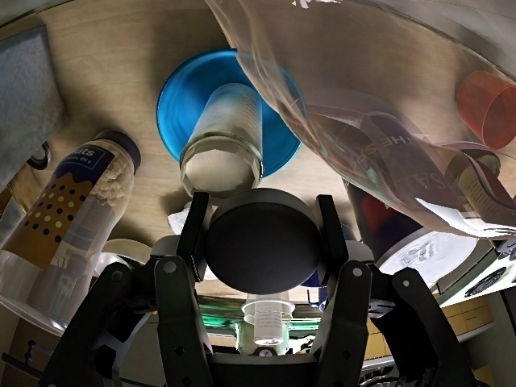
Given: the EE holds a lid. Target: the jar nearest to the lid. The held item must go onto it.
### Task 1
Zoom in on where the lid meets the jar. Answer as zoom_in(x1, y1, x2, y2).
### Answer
zoom_in(150, 70, 420, 340)
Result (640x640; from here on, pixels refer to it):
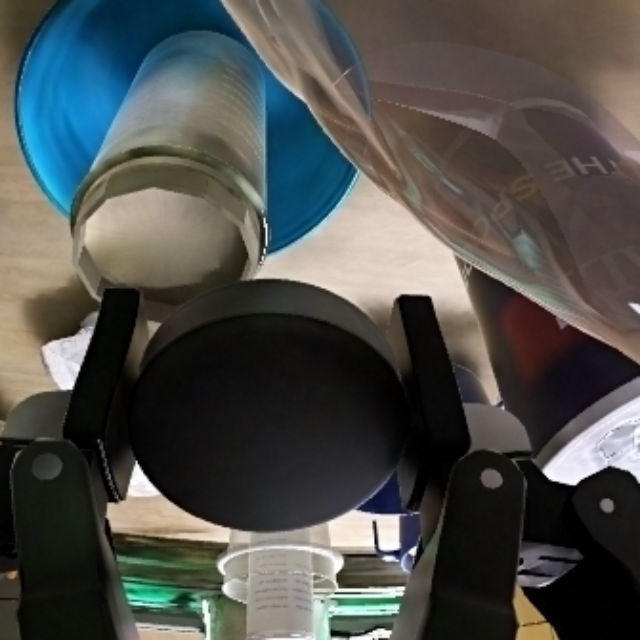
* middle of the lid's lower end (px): [268, 398]
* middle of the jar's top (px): [162, 262]
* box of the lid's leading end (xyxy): [138, 278, 398, 491]
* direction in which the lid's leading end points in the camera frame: [0.01, -0.43, 0.91]
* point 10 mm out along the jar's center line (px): [156, 292]
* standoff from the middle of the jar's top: 35.5 mm
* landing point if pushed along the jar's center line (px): [268, 275]

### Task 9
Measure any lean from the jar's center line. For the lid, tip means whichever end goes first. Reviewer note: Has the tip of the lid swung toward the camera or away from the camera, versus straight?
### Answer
The tip has swung 18° away from the camera.

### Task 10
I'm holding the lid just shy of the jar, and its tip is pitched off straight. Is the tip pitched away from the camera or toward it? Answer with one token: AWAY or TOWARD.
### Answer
AWAY

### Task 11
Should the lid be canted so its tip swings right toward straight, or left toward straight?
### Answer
Left

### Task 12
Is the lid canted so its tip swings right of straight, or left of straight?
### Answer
Right
